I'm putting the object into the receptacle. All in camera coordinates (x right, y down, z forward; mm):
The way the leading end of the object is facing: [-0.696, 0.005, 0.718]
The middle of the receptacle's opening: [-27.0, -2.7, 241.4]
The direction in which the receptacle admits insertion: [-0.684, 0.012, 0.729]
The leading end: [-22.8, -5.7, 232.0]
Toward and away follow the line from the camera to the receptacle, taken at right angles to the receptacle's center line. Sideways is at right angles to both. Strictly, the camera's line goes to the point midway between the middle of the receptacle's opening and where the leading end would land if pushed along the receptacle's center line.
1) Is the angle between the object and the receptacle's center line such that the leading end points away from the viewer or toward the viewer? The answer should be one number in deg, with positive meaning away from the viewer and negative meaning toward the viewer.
-0.9

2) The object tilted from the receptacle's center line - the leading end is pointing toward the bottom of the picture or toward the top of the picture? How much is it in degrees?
Up, 0.5 degrees

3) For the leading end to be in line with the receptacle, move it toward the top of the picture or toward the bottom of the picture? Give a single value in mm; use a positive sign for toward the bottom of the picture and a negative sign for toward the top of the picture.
3.0

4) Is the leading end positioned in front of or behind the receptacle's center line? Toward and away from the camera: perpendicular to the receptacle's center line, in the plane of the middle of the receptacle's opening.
In front
